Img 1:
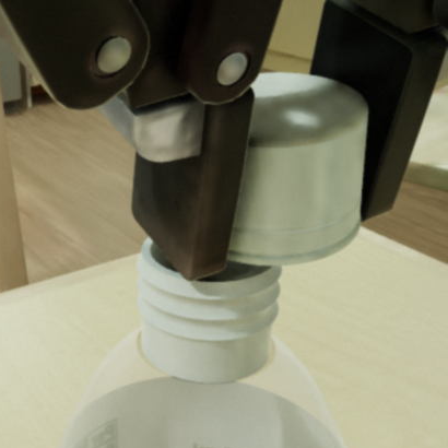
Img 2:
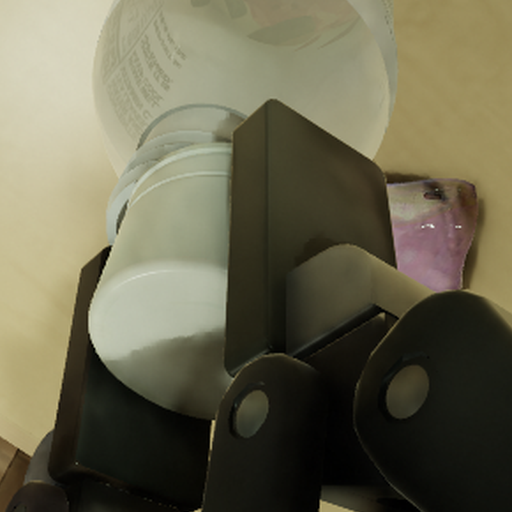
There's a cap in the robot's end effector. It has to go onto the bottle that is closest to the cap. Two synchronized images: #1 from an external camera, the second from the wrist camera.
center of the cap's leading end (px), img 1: [267, 219]
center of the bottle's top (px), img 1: [208, 250]
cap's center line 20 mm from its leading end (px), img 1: [271, 120]
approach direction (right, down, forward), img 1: [0.06, 0.90, 0.42]
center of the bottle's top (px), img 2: [183, 240]
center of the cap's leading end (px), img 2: [236, 231]
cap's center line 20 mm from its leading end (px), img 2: [208, 333]
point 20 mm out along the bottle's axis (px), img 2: [151, 324]
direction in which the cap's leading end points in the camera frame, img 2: [0.23, -0.60, 0.76]
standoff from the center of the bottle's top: 4.9 mm
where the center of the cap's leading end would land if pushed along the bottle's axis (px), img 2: [241, 212]
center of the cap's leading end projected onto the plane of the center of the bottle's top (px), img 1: [265, 242]
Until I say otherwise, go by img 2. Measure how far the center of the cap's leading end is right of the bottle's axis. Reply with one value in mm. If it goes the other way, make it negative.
+7.0
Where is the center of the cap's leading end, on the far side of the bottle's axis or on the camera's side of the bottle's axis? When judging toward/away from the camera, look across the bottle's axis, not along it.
camera's side
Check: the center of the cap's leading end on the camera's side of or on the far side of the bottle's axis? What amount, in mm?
camera's side, 8.7 mm
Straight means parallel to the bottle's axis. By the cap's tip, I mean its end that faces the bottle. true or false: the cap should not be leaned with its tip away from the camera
false
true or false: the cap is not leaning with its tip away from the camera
true
